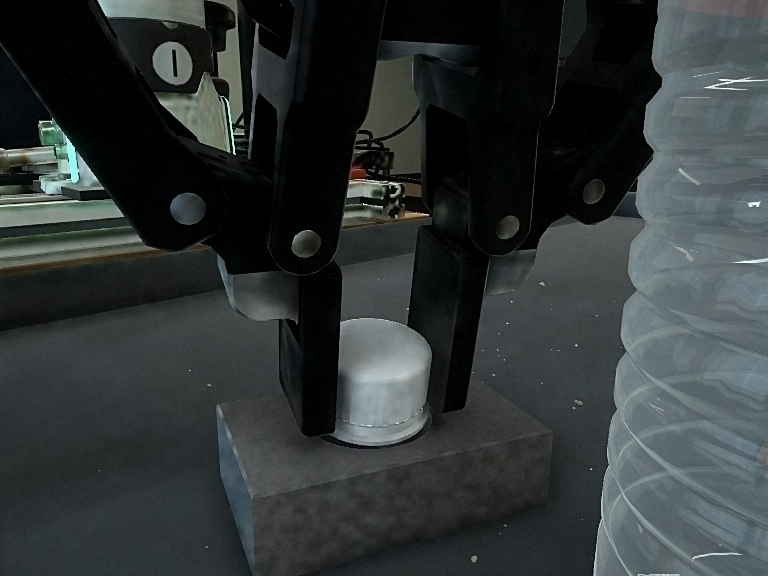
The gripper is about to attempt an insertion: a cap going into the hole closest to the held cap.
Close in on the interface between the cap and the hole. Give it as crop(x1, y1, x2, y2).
crop(280, 270, 500, 490)
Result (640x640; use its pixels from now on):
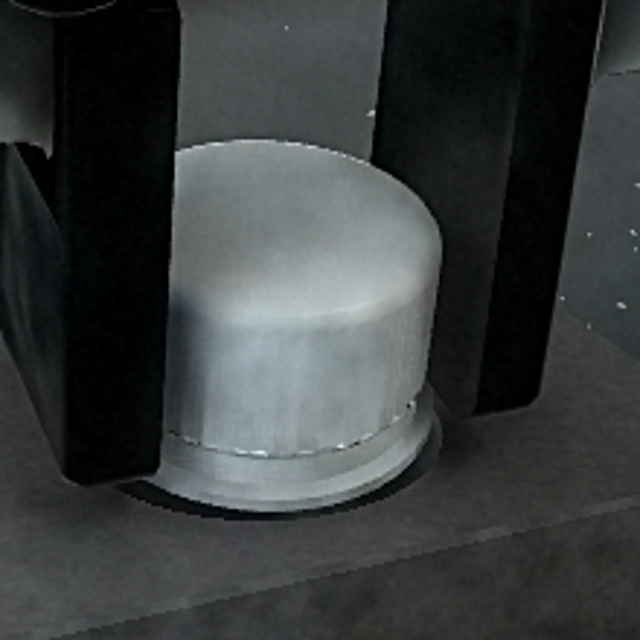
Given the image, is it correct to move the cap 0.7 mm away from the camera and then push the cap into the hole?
Not yet. Tilt the cap's back end 4° left and 12° away from the camera, pivoting on its leading end. Then make that move, and slide it straight in.
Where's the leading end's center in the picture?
[257, 397]
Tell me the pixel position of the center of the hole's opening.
[260, 428]
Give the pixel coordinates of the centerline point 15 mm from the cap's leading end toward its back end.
[272, 234]
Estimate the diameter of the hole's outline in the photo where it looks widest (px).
364 px
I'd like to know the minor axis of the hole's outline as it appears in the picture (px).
167 px
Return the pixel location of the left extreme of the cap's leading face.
[81, 388]
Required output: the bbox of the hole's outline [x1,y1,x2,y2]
[77, 353, 442, 520]
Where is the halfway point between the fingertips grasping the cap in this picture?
[261, 376]
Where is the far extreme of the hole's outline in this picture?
[261, 353]
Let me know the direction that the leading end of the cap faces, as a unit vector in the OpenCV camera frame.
[-0.08, 0.89, 0.44]
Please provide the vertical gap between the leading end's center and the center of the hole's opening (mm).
3.0 mm
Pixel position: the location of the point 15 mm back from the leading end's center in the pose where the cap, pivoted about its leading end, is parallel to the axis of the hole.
[258, 216]
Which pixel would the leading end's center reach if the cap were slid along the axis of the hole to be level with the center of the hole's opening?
[257, 433]
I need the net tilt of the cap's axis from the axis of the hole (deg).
12°
